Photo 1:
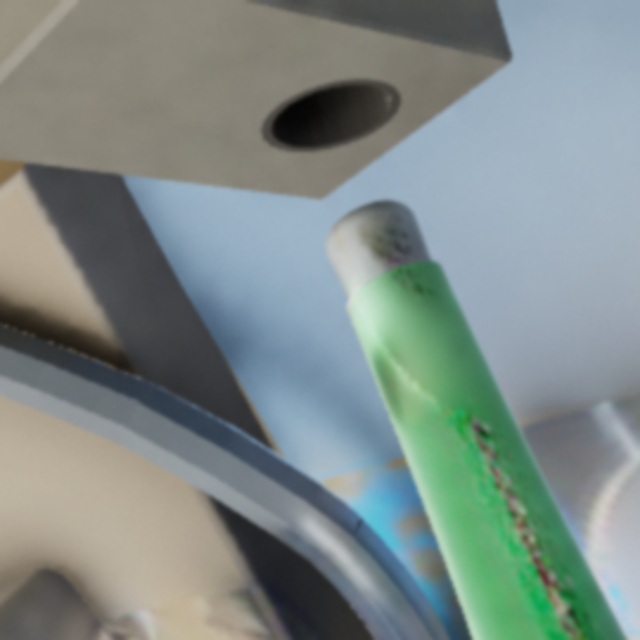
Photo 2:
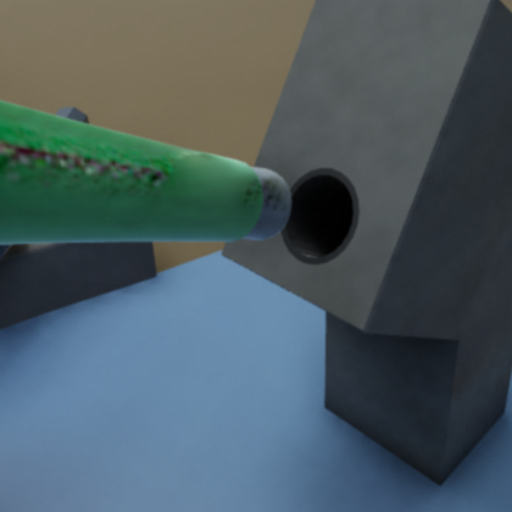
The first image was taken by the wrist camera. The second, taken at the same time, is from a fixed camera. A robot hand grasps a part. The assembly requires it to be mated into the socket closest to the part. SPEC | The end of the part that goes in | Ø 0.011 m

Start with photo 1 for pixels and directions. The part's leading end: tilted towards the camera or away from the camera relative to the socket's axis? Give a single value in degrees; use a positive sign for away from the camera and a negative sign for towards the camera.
1
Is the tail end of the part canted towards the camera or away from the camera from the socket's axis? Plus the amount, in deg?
towards, 1°
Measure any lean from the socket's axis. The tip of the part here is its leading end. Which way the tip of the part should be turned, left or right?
It should be turned to the right.
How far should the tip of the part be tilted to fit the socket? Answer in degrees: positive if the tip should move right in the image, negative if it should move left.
+8°
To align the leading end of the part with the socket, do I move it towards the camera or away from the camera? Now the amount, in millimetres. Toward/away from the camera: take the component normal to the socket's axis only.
0 mm
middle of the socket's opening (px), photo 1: [331, 116]
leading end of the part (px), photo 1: [364, 218]
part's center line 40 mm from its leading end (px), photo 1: [522, 577]
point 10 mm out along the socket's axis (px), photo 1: [355, 206]
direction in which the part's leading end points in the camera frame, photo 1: [-0.39, -0.90, 0.18]
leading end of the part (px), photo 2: [268, 205]
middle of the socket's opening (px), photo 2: [318, 215]
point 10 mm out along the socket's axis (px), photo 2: [274, 203]
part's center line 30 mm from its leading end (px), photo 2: [88, 185]
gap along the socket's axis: 11 mm
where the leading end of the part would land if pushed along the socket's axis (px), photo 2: [318, 219]
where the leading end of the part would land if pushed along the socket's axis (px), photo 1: [336, 116]
